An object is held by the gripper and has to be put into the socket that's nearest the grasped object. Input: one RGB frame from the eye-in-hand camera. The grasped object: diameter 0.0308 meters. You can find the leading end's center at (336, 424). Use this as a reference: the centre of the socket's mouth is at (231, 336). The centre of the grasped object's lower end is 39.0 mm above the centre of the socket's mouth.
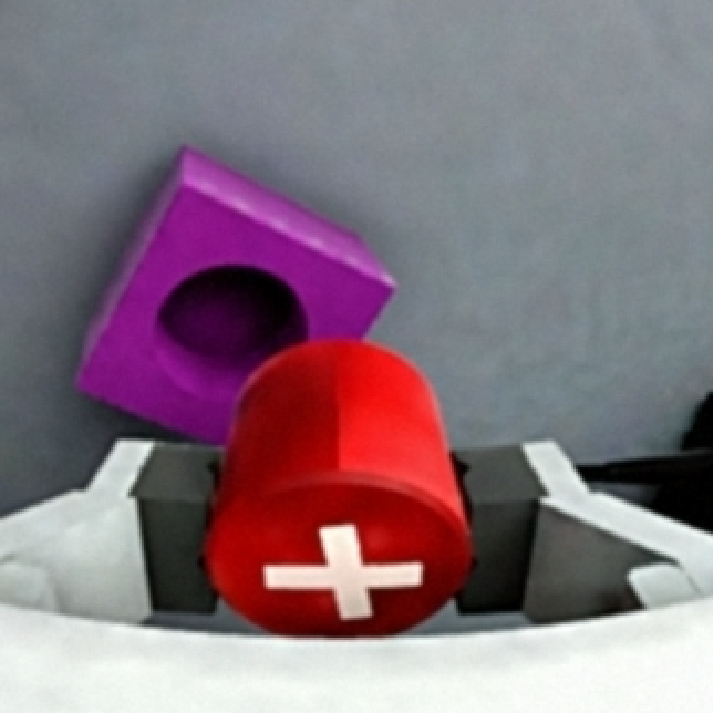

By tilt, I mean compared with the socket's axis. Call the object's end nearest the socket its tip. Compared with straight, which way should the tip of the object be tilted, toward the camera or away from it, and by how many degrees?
Toward the camera, 3°

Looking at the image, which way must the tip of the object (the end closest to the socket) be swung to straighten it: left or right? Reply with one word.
left

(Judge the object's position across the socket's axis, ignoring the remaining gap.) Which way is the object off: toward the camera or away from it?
Toward the camera, 2 mm.

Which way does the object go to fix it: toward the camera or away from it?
Away from the camera, 2 mm.

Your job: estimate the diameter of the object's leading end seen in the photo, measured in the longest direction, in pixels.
203 px

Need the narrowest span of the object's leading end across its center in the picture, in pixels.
162 px

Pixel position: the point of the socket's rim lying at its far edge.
(250, 398)

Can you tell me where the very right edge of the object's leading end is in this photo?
(437, 406)

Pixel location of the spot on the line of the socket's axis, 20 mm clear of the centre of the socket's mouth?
(241, 389)

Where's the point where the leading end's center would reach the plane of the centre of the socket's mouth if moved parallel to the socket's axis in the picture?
(293, 313)
